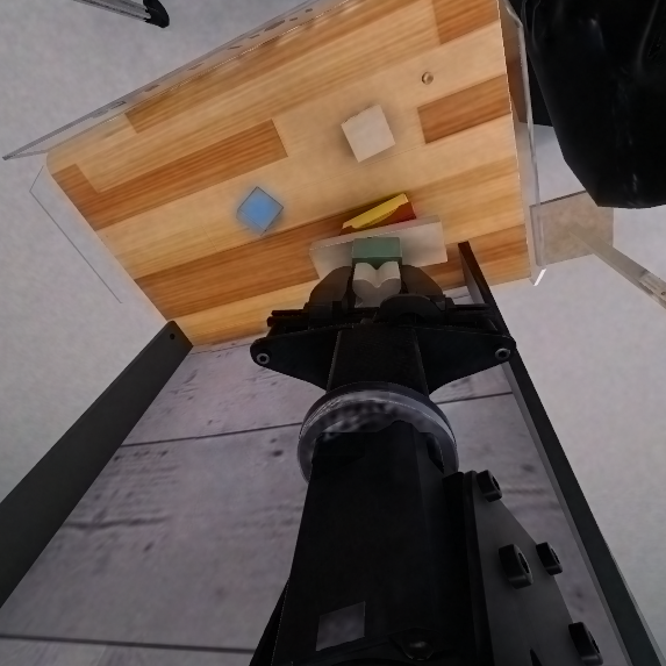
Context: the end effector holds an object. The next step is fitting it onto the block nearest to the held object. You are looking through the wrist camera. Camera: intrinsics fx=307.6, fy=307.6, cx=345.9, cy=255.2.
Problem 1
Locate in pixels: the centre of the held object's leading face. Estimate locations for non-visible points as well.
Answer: (377, 281)

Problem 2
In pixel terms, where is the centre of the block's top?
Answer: (377, 278)

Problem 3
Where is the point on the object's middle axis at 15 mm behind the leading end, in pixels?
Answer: (377, 292)

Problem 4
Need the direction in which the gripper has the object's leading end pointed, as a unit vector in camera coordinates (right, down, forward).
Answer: [0.09, -0.31, 0.94]

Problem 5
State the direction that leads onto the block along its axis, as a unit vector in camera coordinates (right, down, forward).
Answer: [0.10, -0.47, 0.88]

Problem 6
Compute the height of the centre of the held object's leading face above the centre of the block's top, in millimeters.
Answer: 2.4 mm

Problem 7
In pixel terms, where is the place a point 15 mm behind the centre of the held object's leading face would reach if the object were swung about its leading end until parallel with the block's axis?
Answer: (376, 296)

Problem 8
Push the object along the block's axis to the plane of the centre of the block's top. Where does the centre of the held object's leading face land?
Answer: (377, 278)

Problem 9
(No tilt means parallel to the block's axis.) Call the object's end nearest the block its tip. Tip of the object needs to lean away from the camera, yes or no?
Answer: No

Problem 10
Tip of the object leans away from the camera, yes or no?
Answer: Yes

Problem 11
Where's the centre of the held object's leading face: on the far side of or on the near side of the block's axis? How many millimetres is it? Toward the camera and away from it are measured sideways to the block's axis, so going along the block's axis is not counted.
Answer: 0.0 mm

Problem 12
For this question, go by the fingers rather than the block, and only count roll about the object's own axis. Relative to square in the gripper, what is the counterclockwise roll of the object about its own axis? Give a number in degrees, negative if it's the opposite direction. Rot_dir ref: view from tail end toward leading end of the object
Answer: -1

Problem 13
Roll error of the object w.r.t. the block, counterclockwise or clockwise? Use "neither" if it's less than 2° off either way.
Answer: neither

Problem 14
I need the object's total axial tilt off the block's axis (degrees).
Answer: 10°
